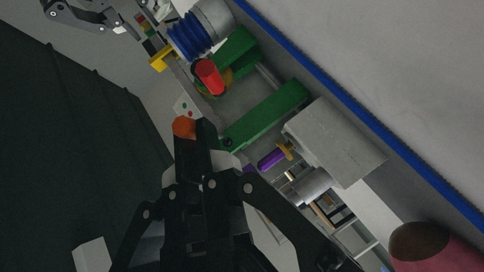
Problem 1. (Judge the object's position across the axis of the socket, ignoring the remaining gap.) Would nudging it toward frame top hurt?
Yes
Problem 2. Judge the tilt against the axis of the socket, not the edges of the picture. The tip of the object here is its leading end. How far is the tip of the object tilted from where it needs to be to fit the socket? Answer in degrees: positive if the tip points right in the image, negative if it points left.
+9°
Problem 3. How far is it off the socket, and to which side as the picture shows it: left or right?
2.3 mm to the left
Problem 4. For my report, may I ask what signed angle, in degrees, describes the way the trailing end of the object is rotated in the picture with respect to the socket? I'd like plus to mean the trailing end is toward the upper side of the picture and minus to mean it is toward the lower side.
-2°
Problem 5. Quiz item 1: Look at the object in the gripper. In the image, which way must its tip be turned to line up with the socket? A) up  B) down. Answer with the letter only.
B
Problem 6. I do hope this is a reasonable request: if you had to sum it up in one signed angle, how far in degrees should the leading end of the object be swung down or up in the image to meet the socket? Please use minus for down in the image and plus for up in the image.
-2°
